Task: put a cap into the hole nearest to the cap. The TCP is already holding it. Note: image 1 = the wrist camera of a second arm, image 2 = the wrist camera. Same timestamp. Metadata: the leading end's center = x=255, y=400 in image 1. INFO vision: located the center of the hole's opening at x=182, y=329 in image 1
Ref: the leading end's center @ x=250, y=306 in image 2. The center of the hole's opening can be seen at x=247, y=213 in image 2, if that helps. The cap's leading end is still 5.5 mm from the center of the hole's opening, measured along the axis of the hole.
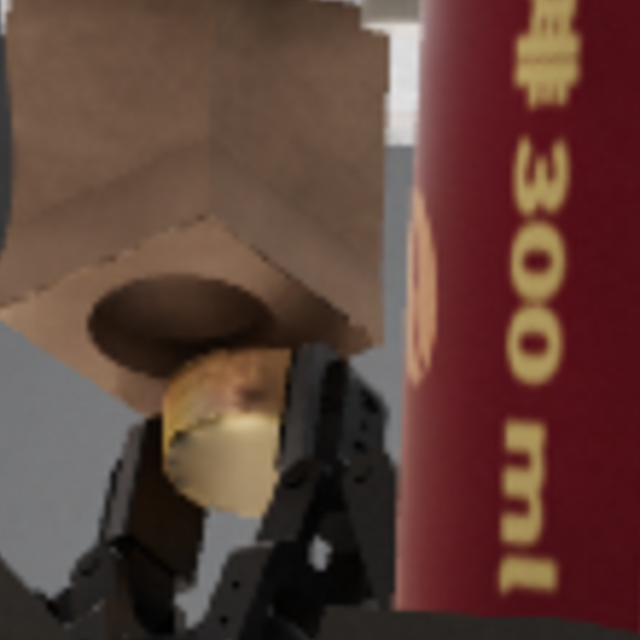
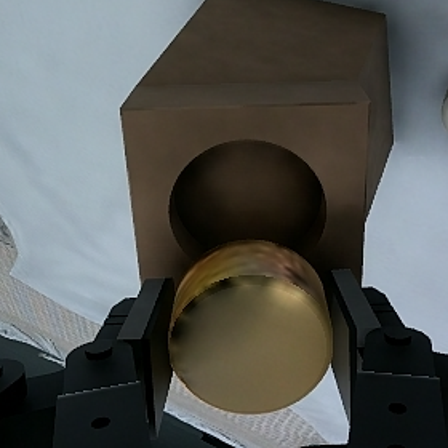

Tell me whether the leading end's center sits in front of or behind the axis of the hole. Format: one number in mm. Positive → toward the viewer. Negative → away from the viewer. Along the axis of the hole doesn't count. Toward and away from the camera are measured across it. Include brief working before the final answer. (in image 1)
Image 1: leading end at x=255, y=400, hole at x=182, y=329
Image 2: leading end at x=250, y=306, hole at x=247, y=213
Let g be the gap along the axis, d the offset away from image 1's camera, and s the offset to the right in image 1
s ≈ 15.8 mm
In image 1 it looks 15.5 mm out along the axis: 0.83 g + 0.56 d - 0.01 s = 15.5
In image 2 it looks 0.9 mm across the axis (right is positive): -0.6 d + 0.8 s = 0.9
Solving: g = 5.7 mm, d = 19.6 mm
So: -19.6

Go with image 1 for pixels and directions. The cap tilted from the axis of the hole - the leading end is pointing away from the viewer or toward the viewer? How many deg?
3 degrees away
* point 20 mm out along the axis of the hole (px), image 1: x=182, y=405
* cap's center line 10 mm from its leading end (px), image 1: x=255, y=437
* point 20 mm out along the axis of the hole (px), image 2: x=247, y=253
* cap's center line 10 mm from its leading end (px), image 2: x=250, y=329
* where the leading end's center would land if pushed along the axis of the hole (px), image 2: x=250, y=294
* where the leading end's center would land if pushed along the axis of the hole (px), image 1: x=255, y=380

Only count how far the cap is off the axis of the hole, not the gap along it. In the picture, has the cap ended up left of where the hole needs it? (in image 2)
No
